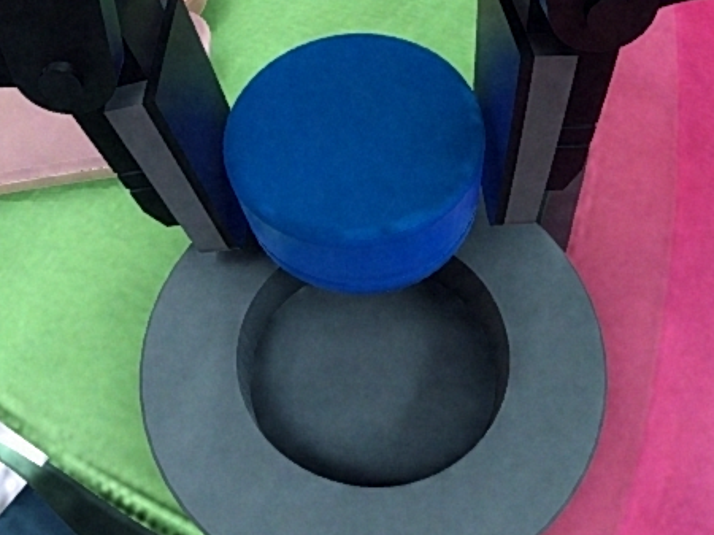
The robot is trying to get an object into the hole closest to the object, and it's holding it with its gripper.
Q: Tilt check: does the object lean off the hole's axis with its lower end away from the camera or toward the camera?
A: away
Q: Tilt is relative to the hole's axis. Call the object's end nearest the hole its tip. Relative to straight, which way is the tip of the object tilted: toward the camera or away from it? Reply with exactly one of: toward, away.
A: away
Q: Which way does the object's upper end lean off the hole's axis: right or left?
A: left
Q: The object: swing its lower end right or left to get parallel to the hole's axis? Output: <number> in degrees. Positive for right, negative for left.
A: -3
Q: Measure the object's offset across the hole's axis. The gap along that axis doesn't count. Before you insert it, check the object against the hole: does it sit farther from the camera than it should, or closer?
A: Farther
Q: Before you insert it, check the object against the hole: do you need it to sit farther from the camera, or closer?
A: Closer
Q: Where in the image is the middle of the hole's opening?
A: (373, 348)
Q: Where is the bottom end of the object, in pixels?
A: (361, 187)
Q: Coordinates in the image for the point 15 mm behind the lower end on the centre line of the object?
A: (353, 138)
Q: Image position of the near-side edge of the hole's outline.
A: (373, 488)
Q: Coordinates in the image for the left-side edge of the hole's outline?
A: (236, 349)
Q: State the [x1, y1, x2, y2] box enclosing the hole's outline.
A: [236, 232, 509, 487]
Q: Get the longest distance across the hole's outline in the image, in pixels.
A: 274 px
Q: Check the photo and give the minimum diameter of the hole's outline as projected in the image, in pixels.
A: 254 px
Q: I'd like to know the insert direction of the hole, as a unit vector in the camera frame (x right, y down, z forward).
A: [0.12, 0.42, 0.90]
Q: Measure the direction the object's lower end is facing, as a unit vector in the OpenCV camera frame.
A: [0.18, 0.30, 0.94]
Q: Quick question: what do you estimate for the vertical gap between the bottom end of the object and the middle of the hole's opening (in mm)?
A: 3 mm
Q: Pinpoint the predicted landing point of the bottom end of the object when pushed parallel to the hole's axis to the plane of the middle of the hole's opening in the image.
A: (362, 199)
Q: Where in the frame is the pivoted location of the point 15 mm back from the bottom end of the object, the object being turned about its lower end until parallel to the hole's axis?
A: (359, 127)
